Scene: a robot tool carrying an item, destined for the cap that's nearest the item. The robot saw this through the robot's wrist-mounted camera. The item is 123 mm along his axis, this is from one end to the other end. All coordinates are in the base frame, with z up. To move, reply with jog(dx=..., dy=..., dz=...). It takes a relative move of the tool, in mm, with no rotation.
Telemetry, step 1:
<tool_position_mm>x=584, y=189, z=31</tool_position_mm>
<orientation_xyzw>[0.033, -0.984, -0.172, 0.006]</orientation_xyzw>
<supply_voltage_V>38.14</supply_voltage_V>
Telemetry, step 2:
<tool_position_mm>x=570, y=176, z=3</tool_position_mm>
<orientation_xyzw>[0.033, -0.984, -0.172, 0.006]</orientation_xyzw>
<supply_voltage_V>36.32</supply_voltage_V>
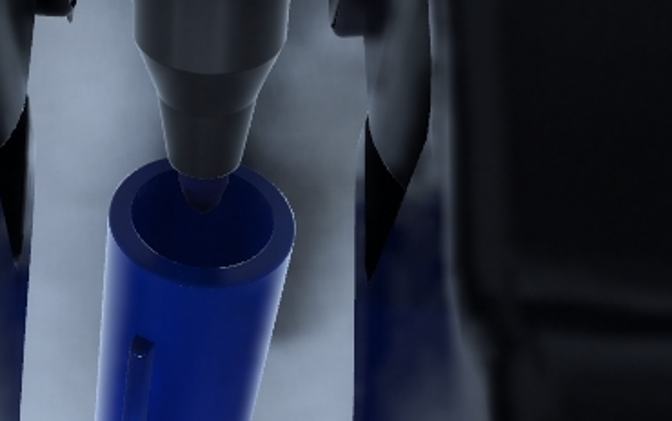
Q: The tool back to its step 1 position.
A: jog(dx=14, dy=13, dz=28)
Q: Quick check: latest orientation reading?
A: [0.033, -0.984, -0.172, 0.006]
